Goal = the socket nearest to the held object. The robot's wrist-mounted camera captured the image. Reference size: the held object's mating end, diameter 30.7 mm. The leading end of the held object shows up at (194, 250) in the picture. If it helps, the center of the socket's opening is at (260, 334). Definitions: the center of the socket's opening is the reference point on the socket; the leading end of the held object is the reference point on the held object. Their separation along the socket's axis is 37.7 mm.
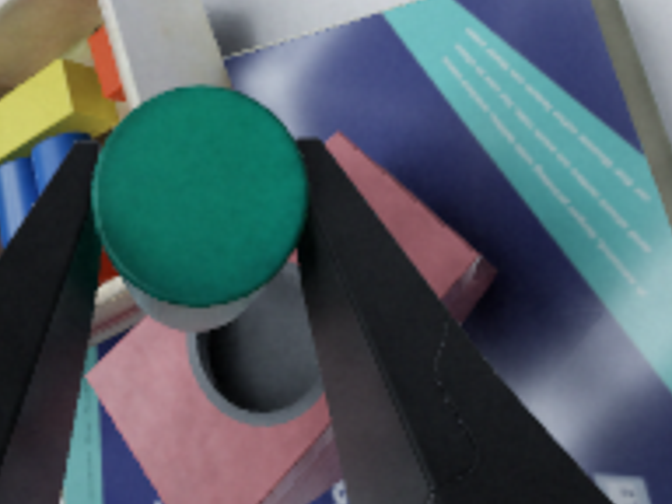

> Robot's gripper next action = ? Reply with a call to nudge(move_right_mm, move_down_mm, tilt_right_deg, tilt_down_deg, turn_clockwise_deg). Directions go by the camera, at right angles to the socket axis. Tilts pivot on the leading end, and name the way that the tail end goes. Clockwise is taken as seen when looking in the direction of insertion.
nudge(8.6, 9.3, -12, -7, 0)
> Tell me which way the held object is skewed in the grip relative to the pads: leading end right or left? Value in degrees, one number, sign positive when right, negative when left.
+1
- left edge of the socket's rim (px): (196, 337)
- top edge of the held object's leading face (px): (194, 176)
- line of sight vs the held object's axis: 9°
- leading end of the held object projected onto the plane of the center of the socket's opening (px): (224, 295)
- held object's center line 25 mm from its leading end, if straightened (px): (166, 210)
